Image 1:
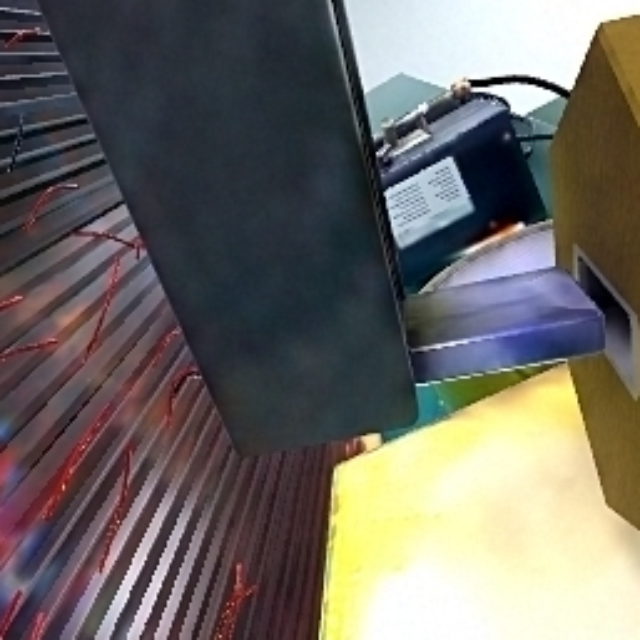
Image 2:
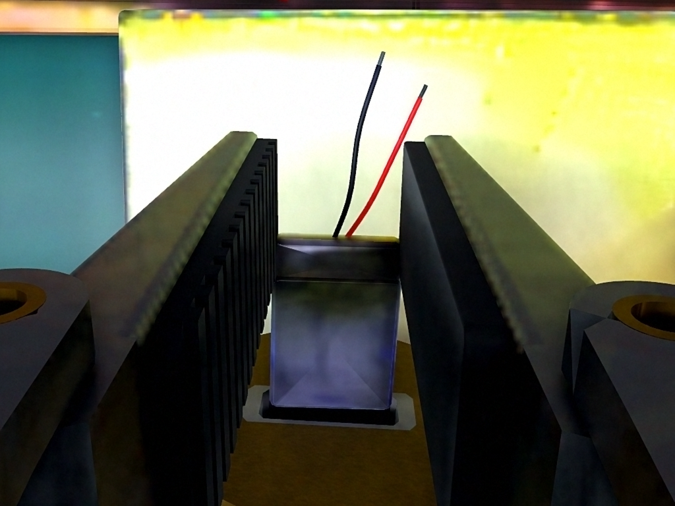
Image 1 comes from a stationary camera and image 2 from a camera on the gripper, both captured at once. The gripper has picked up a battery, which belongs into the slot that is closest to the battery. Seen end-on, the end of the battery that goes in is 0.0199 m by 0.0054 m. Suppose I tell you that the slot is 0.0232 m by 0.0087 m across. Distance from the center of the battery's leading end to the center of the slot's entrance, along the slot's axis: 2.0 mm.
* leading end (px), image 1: (585, 304)
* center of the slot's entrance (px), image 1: (601, 312)
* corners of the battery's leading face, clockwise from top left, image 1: (565, 262), (607, 311), (609, 355), (568, 298)
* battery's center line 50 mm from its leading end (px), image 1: (215, 373)
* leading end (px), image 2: (330, 401)
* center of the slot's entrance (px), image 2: (329, 406)
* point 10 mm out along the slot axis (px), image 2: (332, 355)
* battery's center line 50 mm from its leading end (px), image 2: (345, 98)
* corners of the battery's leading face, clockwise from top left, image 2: (271, 391), (388, 394), (391, 412), (269, 409)
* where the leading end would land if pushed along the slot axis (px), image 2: (329, 411)
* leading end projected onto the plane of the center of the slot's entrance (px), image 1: (601, 301)
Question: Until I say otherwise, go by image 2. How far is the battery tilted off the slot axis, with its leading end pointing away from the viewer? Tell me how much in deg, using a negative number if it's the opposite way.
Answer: -1.5
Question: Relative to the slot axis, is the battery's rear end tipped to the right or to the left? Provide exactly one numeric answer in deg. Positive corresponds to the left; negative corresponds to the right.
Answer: 0.2
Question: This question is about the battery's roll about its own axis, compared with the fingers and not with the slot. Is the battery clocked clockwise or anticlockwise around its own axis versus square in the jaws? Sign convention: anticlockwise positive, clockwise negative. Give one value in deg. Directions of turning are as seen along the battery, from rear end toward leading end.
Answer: 2.1
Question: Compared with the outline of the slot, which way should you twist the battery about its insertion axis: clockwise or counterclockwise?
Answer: Twist it clockwise.
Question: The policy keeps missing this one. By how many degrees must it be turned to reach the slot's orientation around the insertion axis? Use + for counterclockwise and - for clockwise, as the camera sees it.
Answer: -2.4°
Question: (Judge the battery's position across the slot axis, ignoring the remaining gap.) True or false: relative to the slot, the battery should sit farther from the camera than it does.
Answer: True
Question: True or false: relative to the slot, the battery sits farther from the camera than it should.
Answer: False
